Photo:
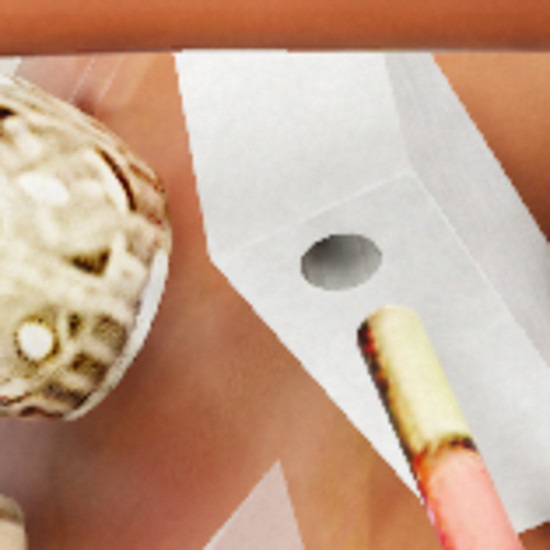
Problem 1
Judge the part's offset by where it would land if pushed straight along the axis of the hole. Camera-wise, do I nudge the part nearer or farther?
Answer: farther
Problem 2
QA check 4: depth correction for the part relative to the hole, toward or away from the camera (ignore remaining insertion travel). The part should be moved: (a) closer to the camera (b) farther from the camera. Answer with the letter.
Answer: b
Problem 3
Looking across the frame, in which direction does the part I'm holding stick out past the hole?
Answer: To the right.
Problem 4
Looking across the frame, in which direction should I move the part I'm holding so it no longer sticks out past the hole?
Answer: To the left.
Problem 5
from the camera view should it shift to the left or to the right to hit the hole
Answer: to the left
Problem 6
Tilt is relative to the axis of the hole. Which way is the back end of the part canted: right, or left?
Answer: It's canted right.
